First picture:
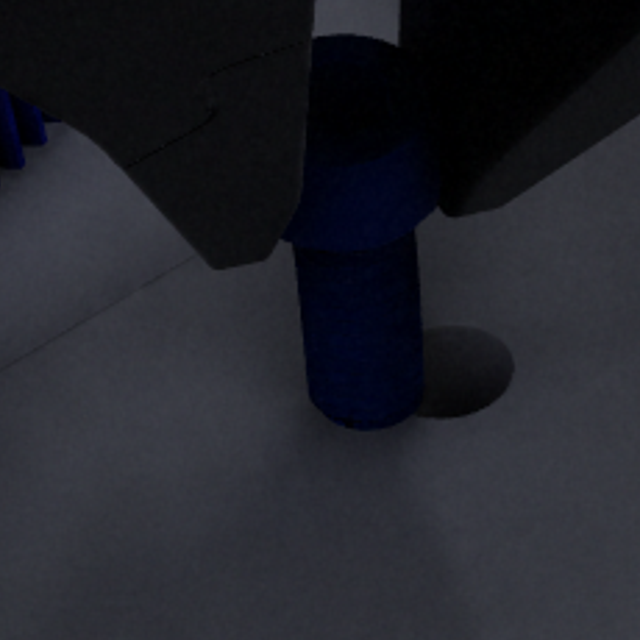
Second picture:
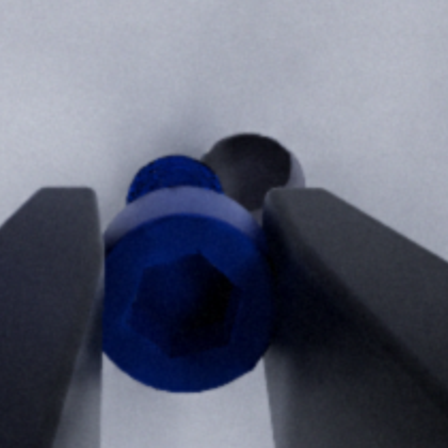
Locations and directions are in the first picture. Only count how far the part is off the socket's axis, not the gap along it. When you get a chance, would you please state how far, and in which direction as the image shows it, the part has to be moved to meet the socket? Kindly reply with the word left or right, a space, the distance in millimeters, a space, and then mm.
right 5.8 mm

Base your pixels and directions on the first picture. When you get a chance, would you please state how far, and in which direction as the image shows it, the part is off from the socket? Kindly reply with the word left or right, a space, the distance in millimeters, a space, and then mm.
left 5.8 mm

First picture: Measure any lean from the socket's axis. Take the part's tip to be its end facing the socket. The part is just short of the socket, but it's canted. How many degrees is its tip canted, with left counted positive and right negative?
+3°

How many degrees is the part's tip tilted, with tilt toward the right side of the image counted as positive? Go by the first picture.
-3°

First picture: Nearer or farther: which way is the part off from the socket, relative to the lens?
Nearer

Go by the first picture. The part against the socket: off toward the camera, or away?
toward the camera

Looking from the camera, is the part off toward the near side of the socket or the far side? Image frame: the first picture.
Near side

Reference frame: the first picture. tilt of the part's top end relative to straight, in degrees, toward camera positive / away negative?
+4°

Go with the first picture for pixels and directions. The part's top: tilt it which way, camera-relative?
Away from the camera.
